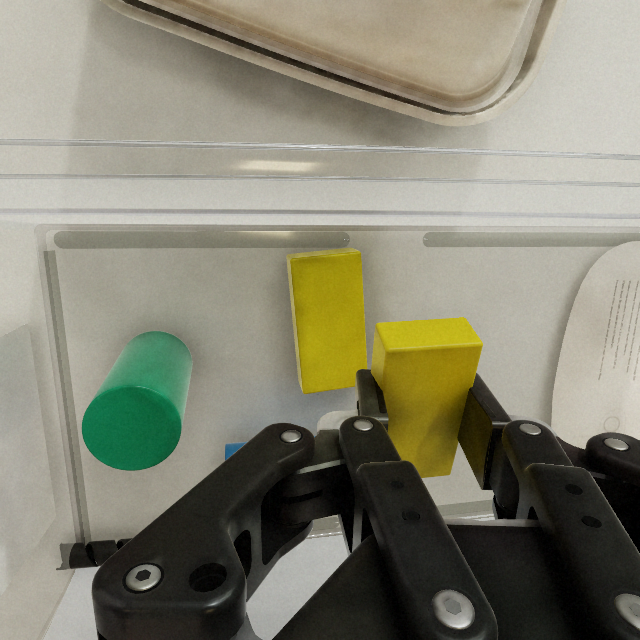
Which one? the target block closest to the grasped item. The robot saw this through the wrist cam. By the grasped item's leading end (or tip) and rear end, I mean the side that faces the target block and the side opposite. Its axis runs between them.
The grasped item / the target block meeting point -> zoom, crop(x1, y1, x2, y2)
crop(190, 210, 530, 550)
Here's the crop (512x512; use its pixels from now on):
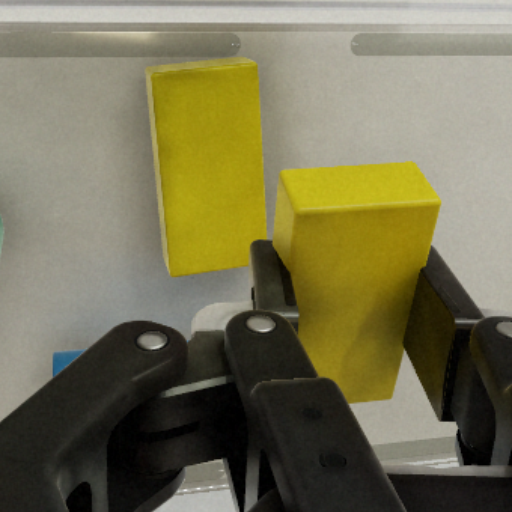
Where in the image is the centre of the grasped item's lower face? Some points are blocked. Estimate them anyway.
(330, 271)
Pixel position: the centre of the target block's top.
(213, 174)
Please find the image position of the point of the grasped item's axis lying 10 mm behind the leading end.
(343, 301)
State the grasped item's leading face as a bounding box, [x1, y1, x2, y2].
[259, 158, 415, 365]
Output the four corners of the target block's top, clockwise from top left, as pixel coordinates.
(150, 73), (259, 61), (270, 264), (170, 280)
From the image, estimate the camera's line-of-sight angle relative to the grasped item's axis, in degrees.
46
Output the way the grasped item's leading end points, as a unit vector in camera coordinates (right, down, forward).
[-0.13, -0.55, 0.82]
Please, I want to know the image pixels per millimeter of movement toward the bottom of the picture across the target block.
3.4
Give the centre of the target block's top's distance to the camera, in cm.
20.4 cm
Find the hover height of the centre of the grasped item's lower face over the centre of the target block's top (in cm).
4.45
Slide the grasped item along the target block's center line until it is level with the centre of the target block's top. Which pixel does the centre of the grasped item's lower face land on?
(274, 209)
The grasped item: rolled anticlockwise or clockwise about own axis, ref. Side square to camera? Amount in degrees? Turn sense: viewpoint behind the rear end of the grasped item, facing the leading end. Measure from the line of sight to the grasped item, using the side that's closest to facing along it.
24 degrees clockwise
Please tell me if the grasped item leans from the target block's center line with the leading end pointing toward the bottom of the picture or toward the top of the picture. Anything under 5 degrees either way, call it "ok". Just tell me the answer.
Up
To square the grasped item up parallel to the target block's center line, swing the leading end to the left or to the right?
Left
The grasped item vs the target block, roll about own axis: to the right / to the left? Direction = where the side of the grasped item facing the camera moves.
Right
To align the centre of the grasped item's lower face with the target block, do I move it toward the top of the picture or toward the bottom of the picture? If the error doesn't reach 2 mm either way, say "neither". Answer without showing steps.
Up
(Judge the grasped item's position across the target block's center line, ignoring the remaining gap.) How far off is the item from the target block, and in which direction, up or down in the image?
11.7 mm down
